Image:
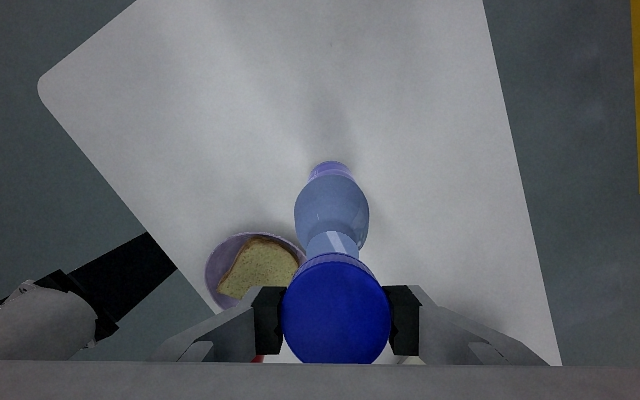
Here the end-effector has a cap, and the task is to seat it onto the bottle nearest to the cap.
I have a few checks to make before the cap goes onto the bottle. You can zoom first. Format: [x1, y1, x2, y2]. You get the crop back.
[180, 180, 400, 400]
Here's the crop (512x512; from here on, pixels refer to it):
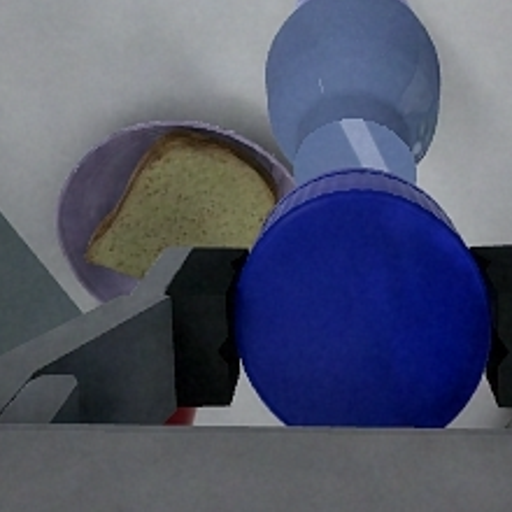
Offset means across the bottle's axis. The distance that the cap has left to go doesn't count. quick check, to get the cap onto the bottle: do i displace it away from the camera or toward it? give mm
away from the camera, 5.9 mm
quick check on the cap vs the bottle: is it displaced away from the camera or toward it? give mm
toward the camera, 5.9 mm
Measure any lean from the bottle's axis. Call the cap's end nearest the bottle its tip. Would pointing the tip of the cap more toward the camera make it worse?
No
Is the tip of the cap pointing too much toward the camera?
No
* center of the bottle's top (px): [355, 174]
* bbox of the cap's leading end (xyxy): [253, 167, 466, 387]
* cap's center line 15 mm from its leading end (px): [359, 313]
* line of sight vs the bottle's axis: 33 degrees
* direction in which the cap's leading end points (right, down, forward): [0.05, 0.08, 1.00]
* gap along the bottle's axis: 43.0 mm
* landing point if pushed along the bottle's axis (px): [354, 155]
